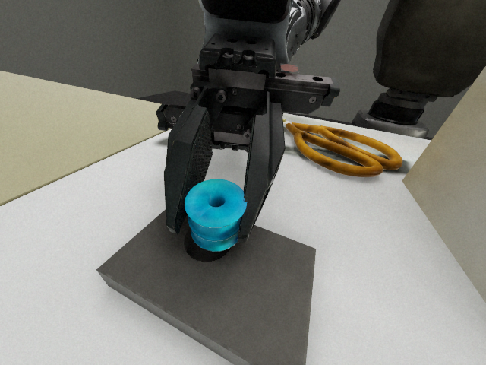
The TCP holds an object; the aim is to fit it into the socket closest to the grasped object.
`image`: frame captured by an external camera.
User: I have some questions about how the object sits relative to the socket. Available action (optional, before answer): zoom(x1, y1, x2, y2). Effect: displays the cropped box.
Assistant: zoom(140, 140, 280, 280)
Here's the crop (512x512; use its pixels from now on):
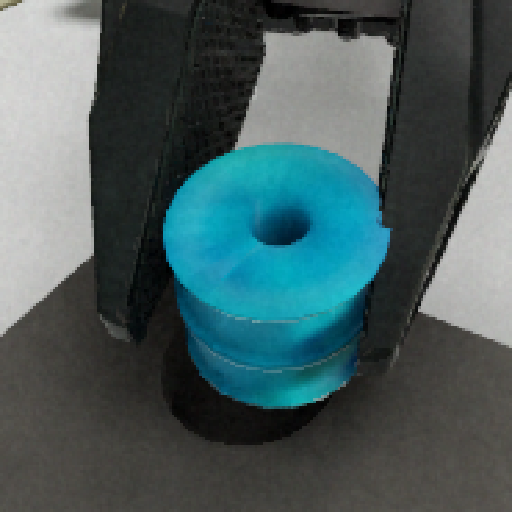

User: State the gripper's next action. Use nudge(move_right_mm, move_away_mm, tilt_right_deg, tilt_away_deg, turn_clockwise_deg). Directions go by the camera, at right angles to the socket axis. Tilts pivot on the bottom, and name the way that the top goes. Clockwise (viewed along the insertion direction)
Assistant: nudge(-3.5, 2.4, 2, 8, 0)

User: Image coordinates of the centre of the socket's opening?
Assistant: (252, 362)

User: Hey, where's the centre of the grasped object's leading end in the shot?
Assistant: (282, 316)

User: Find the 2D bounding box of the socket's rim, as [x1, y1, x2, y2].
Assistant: [160, 294, 340, 446]

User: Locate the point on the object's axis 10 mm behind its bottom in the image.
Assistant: (281, 261)

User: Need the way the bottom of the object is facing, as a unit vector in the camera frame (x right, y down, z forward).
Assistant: [-0.08, 0.71, 0.70]

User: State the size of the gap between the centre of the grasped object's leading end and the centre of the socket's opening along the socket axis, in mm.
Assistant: 11 mm

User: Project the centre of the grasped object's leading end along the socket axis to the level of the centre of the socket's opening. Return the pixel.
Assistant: (282, 377)
